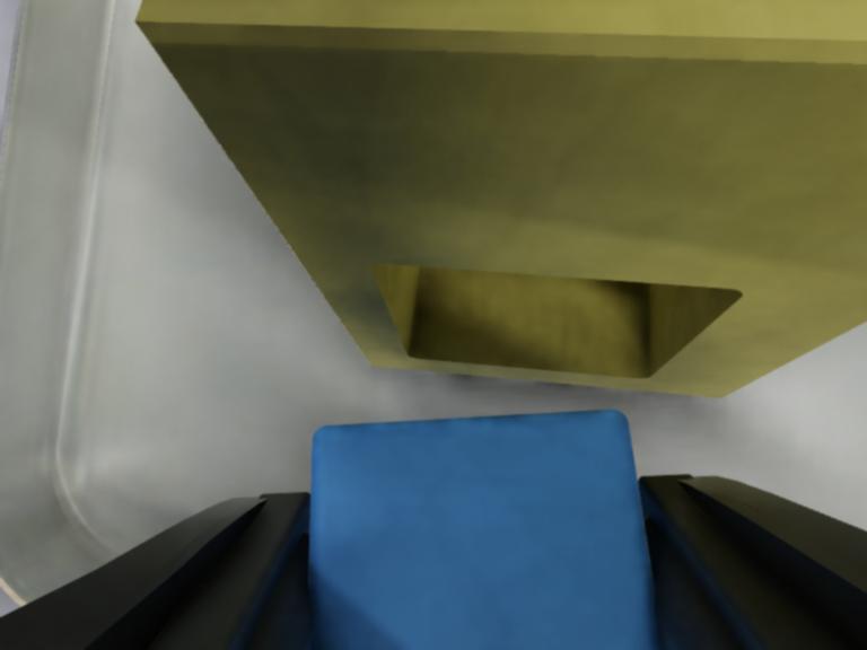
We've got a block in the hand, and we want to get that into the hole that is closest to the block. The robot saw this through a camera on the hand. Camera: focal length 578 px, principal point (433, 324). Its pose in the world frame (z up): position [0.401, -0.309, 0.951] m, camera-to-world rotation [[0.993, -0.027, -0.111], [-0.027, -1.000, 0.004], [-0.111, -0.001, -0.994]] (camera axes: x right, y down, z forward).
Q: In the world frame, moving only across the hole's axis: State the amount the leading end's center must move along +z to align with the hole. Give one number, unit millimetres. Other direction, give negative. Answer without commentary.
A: +4.0
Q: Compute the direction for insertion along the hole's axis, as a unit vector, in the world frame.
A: [0.10, 0.94, -0.33]
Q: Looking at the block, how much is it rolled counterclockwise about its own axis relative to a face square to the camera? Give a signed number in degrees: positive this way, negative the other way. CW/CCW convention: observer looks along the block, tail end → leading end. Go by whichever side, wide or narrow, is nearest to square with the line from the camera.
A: +1
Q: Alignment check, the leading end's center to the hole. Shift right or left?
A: Right
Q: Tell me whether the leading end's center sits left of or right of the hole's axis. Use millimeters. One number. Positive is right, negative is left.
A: -8.3
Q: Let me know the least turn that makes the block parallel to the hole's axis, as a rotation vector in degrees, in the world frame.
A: [0, -3, -9]
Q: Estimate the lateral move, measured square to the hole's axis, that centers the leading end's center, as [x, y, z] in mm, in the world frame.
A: [8.3, 0.5, 4.0]
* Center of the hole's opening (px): (535, 332)
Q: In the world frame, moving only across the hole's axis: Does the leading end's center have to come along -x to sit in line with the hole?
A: No
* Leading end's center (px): (469, 437)
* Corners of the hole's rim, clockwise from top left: (367, 262), (749, 290), (647, 379), (408, 357)
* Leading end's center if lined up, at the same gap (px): (529, 438)
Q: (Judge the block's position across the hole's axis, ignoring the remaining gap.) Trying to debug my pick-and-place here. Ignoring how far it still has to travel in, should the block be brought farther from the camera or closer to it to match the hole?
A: Closer
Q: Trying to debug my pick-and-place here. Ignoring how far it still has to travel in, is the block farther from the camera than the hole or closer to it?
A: Farther
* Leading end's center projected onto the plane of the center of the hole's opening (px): (479, 336)
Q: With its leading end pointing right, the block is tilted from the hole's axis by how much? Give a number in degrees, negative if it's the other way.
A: -9
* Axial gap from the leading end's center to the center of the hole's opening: 15.4 mm
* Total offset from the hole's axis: 9.3 mm
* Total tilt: 9°
